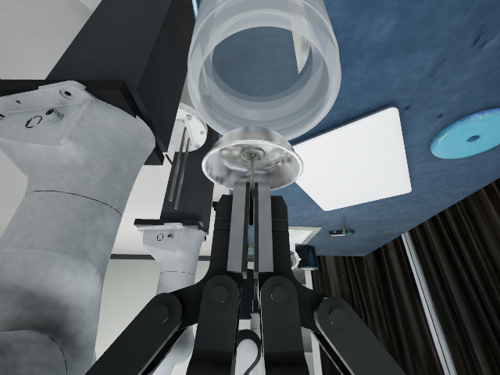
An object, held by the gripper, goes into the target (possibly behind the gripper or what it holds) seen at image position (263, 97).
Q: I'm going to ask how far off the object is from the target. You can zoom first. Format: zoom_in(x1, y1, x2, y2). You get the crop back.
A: zoom_in(140, 0, 430, 290)
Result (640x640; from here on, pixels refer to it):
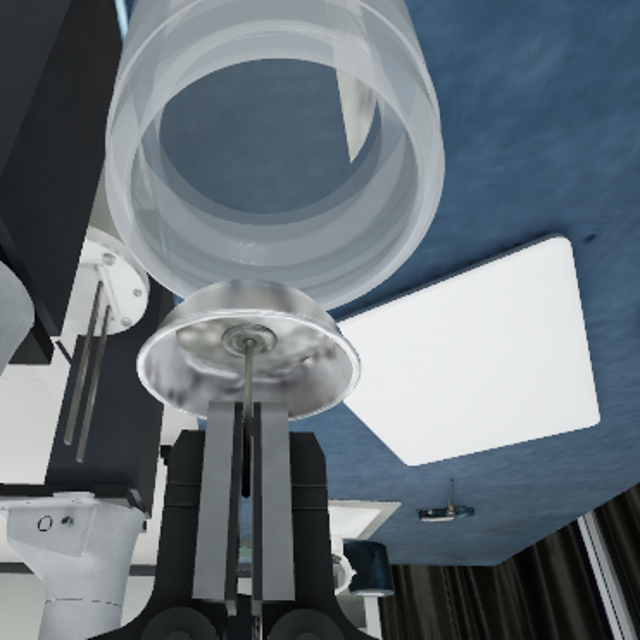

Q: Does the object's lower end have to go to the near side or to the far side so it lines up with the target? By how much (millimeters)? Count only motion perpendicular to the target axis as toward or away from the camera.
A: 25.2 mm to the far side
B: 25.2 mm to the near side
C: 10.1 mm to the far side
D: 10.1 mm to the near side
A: B

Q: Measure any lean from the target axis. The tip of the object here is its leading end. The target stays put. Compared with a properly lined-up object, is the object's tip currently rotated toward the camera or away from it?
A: The tip is rotated 4.0° toward the camera.

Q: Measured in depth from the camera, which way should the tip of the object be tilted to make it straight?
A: Away from the camera
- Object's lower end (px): (249, 322)
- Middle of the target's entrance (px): (271, 214)
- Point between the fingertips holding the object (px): (247, 451)
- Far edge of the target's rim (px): (269, 310)
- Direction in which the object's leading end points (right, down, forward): [0.02, -0.90, 0.44]
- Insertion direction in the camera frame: [0.02, -0.87, 0.50]
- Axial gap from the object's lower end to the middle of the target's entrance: 5.0 mm
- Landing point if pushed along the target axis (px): (250, 305)
